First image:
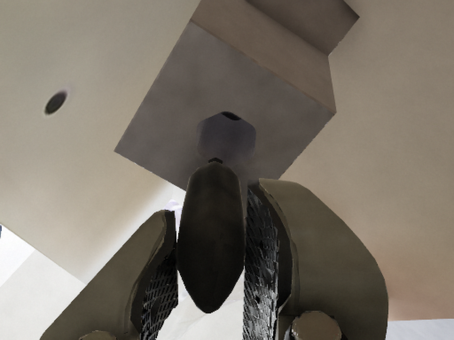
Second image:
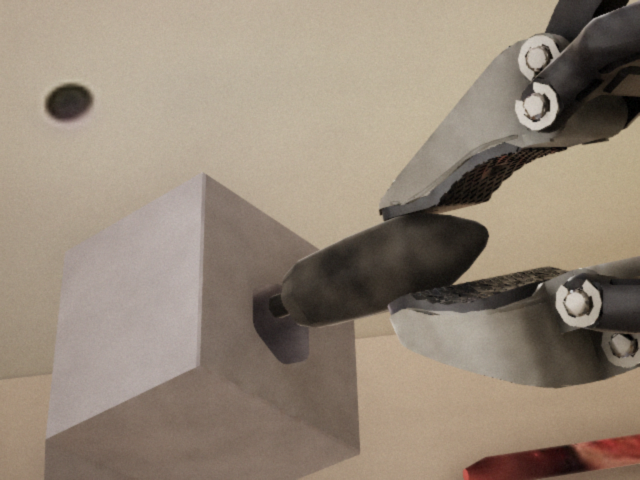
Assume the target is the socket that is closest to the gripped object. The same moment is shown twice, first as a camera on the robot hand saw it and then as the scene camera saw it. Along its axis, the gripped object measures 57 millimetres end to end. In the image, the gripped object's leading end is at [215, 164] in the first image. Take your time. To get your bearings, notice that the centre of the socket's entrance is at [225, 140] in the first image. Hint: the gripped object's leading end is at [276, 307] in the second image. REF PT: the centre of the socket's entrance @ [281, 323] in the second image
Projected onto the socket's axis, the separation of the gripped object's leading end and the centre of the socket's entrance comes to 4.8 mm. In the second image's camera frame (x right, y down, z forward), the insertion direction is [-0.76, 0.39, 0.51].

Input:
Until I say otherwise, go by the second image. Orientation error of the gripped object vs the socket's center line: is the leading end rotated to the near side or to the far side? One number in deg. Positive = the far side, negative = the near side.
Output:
4.8
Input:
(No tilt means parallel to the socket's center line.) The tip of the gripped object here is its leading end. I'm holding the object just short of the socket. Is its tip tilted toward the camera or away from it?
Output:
Away from the camera.
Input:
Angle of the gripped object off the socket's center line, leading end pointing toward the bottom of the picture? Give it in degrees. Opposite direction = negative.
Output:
-5.1
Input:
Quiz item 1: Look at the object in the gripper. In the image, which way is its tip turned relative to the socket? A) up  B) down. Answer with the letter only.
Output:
A
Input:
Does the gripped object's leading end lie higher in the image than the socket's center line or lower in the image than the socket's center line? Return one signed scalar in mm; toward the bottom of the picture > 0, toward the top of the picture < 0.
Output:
-3.8
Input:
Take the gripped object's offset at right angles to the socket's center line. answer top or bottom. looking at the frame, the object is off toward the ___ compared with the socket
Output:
top
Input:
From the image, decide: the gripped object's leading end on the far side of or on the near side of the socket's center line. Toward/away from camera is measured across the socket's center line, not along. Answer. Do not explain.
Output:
near side
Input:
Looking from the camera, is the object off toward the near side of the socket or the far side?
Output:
Near side
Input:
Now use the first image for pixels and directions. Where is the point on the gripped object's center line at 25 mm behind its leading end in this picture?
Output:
[212, 216]
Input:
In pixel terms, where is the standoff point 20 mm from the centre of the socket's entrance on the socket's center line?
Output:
[218, 174]
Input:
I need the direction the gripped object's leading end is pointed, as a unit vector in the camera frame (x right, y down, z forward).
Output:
[0.01, -0.61, 0.79]
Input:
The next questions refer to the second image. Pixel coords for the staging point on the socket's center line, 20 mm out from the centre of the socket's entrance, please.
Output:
[348, 291]
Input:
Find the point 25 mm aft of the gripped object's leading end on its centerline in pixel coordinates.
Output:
[362, 276]
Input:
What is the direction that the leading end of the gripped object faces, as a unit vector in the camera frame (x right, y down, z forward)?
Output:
[-0.76, 0.29, 0.58]
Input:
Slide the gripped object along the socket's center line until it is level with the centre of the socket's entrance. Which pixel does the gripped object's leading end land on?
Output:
[261, 314]
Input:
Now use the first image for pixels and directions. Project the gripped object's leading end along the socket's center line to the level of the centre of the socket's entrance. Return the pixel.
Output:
[217, 156]
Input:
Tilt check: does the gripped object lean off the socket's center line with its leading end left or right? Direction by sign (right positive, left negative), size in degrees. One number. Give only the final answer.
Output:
-6.4
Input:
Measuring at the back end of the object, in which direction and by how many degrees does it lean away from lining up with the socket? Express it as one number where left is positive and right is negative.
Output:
-6.4°
